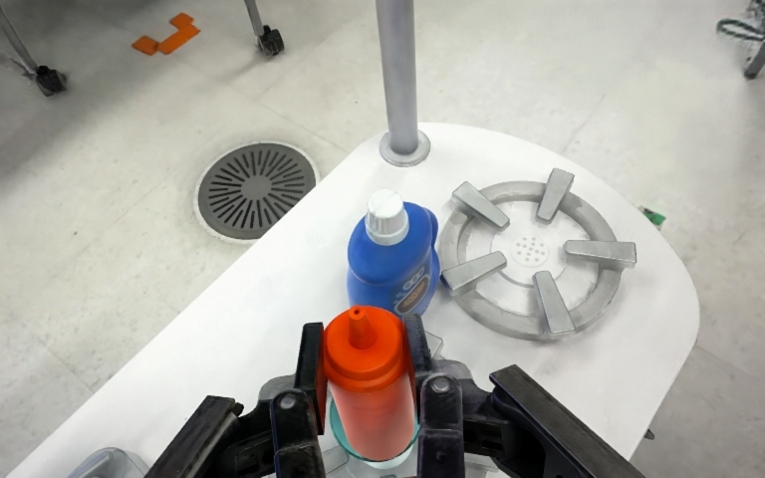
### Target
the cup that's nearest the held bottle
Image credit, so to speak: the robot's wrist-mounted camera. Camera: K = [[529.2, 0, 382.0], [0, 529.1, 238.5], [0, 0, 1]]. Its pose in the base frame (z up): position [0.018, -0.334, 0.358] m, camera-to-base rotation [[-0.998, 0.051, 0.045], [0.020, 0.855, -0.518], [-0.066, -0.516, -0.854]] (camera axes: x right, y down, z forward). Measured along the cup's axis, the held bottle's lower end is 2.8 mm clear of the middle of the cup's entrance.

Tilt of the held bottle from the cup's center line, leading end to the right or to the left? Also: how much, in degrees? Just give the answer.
0 degrees
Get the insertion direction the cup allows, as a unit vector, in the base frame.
[0.00, 0.00, -1.00]
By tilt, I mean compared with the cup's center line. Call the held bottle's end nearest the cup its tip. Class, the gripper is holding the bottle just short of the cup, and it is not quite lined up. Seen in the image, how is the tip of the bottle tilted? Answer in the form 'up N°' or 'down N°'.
down 7°
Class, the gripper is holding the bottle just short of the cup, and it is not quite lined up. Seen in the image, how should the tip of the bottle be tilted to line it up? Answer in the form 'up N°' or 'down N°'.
up 7°
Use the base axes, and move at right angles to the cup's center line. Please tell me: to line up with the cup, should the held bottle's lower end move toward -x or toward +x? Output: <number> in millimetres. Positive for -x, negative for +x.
-2
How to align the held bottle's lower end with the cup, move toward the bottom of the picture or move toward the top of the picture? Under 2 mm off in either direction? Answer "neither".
Up
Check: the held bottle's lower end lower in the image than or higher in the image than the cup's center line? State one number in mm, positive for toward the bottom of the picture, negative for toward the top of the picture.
7
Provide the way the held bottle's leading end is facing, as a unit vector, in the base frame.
[0.00, 0.13, -0.99]
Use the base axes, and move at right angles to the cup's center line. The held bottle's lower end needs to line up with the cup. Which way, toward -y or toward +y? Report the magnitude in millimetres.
7 mm -y
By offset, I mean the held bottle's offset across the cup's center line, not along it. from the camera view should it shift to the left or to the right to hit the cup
to the left
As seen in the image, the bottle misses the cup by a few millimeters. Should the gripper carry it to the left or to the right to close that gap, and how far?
To the left, 2 mm
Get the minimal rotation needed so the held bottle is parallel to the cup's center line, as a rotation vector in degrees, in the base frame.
[-7, 0, 0]
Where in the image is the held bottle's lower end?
x=379, y=425
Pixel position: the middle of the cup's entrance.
x=376, y=411
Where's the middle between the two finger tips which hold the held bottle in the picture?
x=363, y=336
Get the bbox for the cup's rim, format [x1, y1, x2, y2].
[331, 367, 421, 459]
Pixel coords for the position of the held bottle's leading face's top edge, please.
x=380, y=391
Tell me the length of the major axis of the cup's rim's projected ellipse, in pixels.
93
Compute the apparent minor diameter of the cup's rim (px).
89
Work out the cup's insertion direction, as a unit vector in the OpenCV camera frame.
[0.07, 0.52, 0.85]
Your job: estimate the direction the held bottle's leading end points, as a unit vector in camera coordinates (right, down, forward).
[0.06, 0.62, 0.78]
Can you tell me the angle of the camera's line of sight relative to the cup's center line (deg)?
14
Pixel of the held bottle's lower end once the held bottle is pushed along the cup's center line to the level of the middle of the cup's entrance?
x=380, y=426
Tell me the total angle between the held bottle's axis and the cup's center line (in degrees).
7
